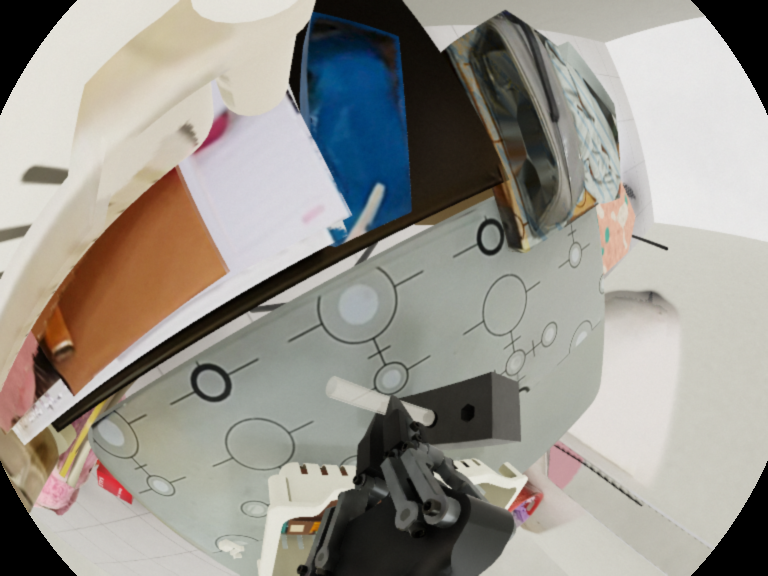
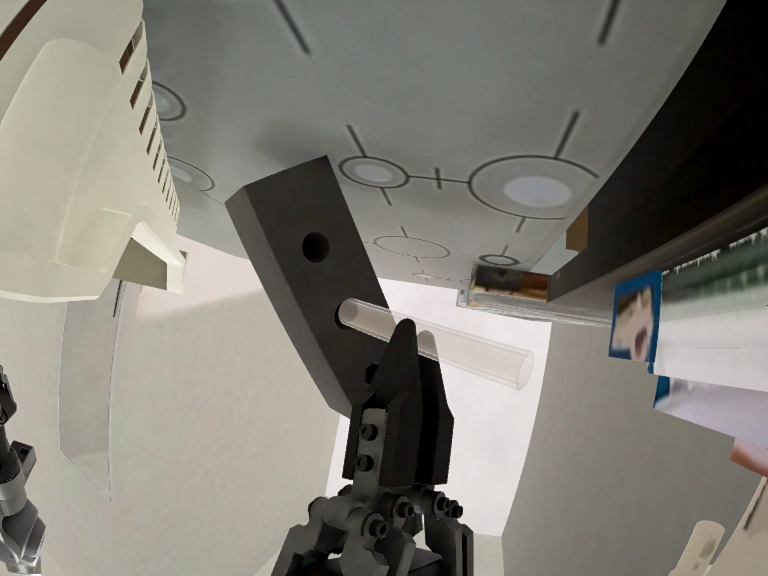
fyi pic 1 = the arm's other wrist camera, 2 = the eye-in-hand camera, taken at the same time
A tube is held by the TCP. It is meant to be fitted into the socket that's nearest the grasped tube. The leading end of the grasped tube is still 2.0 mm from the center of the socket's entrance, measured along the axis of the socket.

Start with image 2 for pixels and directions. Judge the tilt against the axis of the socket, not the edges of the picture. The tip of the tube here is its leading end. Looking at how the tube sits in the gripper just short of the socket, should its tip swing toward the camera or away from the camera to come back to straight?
Its tip should swing 5° away from the camera.

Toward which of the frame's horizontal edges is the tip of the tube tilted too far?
Toward the top edge

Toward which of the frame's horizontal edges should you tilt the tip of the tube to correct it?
Toward the bottom edge
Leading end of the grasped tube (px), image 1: (427, 418)
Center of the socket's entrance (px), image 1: (431, 419)
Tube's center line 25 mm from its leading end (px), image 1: (405, 411)
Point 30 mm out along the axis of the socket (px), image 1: (400, 412)
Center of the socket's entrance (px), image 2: (347, 315)
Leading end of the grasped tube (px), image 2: (349, 311)
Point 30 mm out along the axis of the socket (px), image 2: (387, 322)
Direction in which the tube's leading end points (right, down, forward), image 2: [-0.68, -0.16, 0.72]
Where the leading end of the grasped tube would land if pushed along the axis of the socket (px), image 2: (347, 311)
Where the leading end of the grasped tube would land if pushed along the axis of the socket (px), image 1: (429, 418)

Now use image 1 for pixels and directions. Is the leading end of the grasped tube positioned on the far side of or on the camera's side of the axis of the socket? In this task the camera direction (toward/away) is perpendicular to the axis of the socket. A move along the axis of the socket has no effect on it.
Far side

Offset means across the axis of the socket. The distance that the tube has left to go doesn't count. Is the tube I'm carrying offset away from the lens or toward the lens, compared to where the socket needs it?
It's offset away from the lens.
